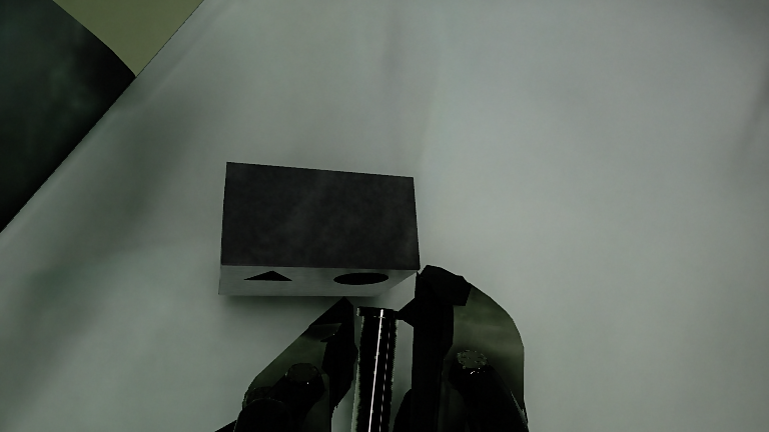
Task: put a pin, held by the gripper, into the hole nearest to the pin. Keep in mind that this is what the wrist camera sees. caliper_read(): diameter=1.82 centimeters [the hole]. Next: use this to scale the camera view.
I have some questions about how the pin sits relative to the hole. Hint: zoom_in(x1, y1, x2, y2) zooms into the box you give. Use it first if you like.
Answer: zoom_in(250, 162, 520, 432)
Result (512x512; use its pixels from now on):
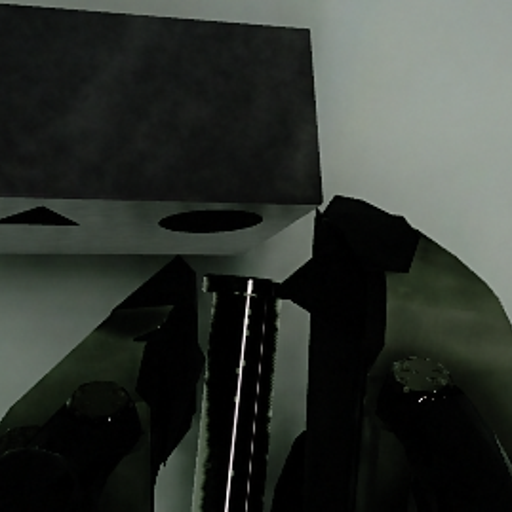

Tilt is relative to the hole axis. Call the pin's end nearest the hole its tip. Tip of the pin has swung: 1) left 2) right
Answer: 2

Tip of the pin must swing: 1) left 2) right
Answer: 1

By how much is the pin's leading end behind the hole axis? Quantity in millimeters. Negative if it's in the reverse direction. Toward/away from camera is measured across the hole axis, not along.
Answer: 2.1

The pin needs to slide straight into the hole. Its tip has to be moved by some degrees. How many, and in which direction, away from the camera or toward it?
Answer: 8 degrees, away from the camera.

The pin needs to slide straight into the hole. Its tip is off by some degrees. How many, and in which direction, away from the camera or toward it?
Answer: 8 degrees, toward the camera.
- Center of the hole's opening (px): (210, 221)
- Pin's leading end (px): (249, 278)
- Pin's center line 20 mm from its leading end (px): (238, 396)
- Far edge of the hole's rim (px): (212, 232)
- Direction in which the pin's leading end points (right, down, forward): [0.09, -0.97, 0.20]
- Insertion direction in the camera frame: [-0.05, -0.94, 0.33]
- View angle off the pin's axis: 88°
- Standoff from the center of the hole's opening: 9.9 mm
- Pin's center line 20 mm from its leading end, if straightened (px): (255, 397)
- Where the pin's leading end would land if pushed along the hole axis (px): (246, 222)
